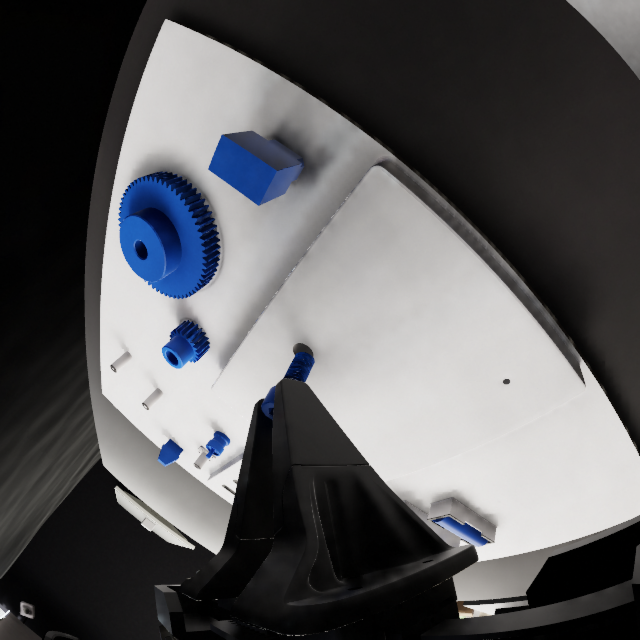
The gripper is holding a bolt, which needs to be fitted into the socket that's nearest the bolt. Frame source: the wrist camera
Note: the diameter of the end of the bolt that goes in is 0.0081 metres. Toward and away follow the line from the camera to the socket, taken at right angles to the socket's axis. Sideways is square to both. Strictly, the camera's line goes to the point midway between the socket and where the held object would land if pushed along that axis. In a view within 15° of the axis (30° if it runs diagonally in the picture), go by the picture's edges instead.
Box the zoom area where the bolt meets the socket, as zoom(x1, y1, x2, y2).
zoom(240, 310, 340, 410)
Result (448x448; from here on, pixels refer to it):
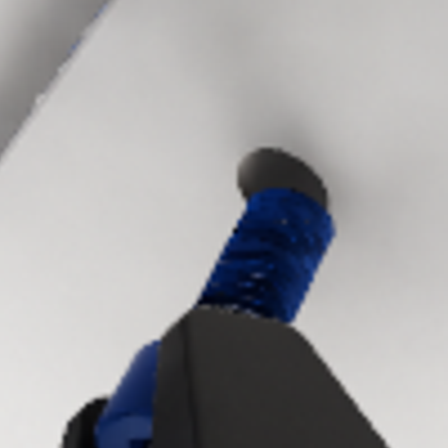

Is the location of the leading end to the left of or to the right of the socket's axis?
right

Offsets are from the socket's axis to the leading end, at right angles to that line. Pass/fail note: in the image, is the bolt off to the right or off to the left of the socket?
Off to the right

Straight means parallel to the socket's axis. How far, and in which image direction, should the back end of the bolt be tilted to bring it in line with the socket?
6° to the left

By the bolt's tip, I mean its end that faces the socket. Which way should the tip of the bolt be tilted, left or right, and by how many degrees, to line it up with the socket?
Right, 6 degrees

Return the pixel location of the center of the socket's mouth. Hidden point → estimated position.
(281, 190)

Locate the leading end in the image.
(291, 218)

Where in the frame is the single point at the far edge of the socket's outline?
(262, 218)

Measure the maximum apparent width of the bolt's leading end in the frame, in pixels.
92 px

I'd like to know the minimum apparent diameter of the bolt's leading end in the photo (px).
59 px

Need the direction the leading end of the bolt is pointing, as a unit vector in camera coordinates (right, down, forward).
[0.31, -0.60, 0.74]

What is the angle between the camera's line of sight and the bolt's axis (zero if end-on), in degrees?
50°

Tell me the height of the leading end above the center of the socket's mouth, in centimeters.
0.2 cm

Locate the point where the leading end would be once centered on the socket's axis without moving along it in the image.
(271, 204)

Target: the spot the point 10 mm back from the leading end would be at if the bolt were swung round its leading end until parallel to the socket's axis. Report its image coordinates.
(242, 290)

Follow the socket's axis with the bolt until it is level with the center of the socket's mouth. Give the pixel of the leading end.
(301, 204)
